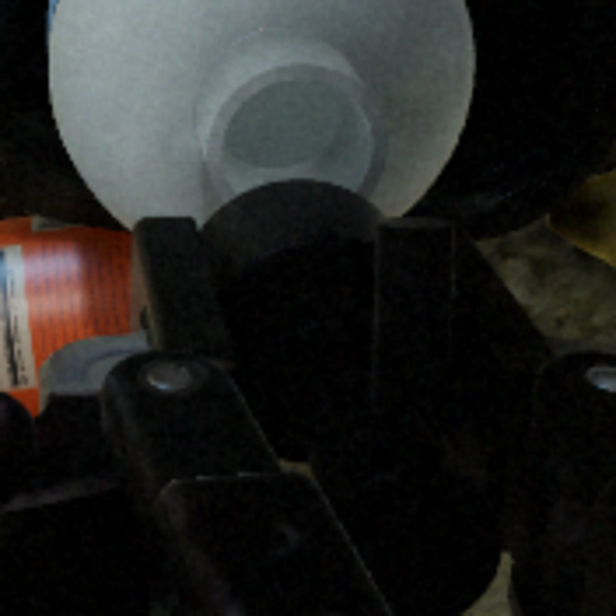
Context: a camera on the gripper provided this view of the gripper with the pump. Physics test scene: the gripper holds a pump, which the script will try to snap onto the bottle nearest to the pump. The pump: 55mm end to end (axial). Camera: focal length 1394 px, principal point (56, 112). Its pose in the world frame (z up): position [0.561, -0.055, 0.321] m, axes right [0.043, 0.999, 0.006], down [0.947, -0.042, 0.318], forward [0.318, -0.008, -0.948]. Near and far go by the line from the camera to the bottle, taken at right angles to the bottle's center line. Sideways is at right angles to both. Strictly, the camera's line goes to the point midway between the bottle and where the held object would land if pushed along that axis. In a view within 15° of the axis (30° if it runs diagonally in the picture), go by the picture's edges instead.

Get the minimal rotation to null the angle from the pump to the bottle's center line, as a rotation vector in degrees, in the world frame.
[1, 1, 0]

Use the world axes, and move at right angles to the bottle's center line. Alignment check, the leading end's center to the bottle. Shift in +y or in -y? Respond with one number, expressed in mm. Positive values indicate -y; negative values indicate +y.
-3.6

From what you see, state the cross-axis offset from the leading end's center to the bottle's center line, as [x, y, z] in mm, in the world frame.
[-10.0, 3.6, 0.0]

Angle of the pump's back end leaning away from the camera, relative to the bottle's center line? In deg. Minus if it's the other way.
-1

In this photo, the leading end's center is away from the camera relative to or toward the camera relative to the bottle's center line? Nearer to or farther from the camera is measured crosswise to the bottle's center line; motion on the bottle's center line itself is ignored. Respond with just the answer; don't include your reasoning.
away

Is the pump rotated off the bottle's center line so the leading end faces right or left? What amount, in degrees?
1° left

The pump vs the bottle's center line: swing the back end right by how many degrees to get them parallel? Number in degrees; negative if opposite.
-1

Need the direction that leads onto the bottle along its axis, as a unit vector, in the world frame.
[0.00, 0.00, -1.00]

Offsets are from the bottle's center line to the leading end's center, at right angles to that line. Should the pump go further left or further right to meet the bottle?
right

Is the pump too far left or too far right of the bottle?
left
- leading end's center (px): (293, 283)
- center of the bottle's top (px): (297, 150)
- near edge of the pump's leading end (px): (250, 186)
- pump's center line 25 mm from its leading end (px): (336, 384)
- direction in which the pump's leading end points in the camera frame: [-0.02, -0.30, 0.95]
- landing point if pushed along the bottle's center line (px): (269, 221)
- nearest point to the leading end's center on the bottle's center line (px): (324, 205)
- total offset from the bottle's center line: 10.7 mm
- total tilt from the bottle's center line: 1°
